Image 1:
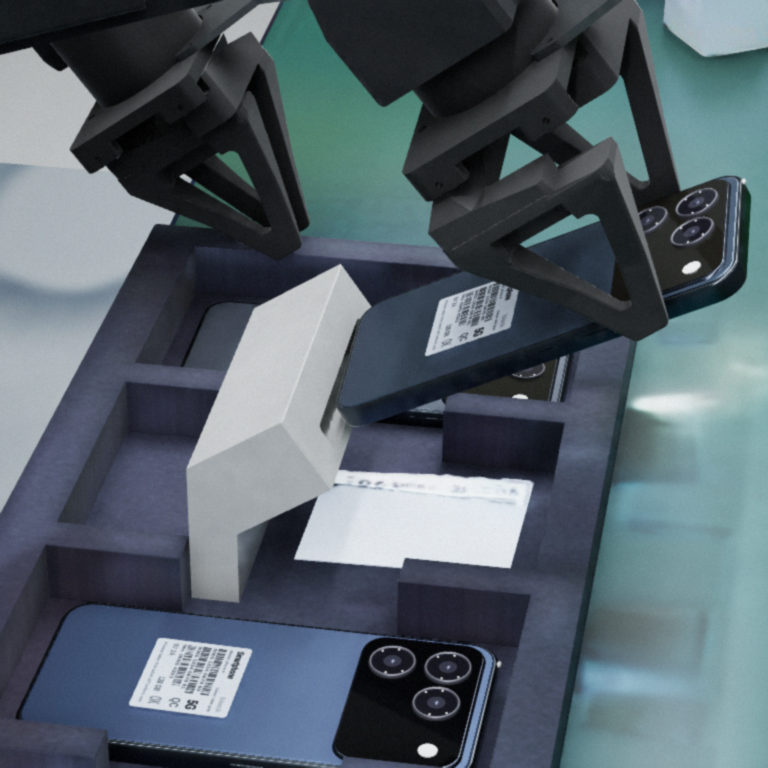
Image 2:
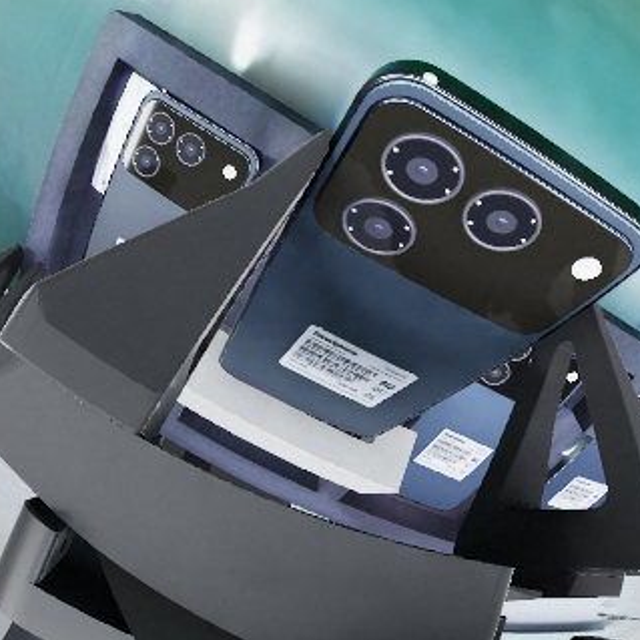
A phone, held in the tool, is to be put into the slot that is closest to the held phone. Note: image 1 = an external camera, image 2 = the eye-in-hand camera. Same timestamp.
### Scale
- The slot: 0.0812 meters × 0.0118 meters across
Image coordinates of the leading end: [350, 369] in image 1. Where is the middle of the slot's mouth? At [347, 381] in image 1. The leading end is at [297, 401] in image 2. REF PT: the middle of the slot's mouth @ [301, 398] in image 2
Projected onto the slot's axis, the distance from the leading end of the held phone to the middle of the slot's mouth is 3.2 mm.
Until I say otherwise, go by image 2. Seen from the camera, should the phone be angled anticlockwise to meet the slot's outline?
No
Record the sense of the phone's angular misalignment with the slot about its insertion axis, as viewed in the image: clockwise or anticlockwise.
anticlockwise
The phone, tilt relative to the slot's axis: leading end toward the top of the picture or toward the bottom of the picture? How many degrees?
down, 6.5°
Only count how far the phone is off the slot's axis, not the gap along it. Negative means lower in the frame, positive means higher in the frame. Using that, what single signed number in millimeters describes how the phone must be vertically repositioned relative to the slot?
+2.3 mm
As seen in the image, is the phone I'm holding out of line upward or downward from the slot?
downward
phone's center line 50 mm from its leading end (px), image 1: [468, 325]
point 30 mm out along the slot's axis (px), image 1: [412, 349]
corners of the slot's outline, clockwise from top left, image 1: [357, 316], [374, 339], [336, 451], [318, 427]
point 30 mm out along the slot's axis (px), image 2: [322, 385]
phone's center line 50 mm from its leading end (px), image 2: [338, 362]
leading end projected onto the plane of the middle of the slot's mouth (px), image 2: [295, 402]
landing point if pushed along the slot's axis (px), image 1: [343, 373]
